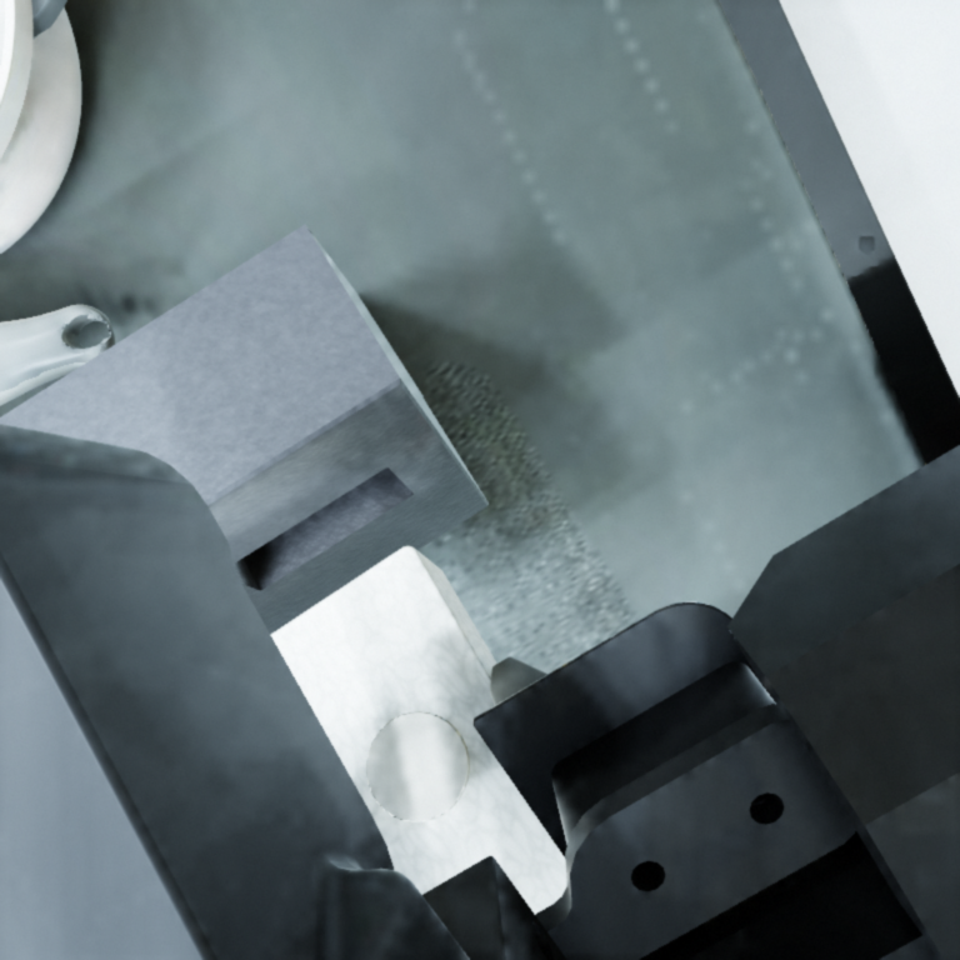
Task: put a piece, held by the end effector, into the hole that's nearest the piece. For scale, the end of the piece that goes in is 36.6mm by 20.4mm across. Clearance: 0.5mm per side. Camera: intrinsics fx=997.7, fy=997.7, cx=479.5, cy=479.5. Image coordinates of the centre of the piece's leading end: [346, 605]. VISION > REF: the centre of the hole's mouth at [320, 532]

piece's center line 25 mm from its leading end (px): [407, 718]
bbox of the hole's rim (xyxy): [217, 466, 414, 591]
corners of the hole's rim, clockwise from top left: [217, 574], [387, 466], [414, 494], [260, 591]
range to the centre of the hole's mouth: 19.9 cm
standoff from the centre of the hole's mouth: 0.0150 m
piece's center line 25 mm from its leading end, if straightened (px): [409, 719]
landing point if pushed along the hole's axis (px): [311, 540]

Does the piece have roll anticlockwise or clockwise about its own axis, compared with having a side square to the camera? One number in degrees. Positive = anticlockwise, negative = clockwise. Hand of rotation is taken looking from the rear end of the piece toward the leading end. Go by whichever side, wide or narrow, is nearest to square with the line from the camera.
13

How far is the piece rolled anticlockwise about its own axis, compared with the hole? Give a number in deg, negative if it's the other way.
1

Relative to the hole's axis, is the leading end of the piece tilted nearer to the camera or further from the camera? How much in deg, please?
4° further

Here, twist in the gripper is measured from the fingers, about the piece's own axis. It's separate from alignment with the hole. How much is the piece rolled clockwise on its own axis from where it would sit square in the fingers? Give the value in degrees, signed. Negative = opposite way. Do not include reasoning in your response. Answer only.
2

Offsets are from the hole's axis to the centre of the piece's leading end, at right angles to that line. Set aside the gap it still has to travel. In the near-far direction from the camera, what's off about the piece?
It's too far from the camera.

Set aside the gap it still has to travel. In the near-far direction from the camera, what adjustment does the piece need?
Move it nearer the camera.

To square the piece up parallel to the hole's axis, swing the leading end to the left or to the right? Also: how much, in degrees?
0°
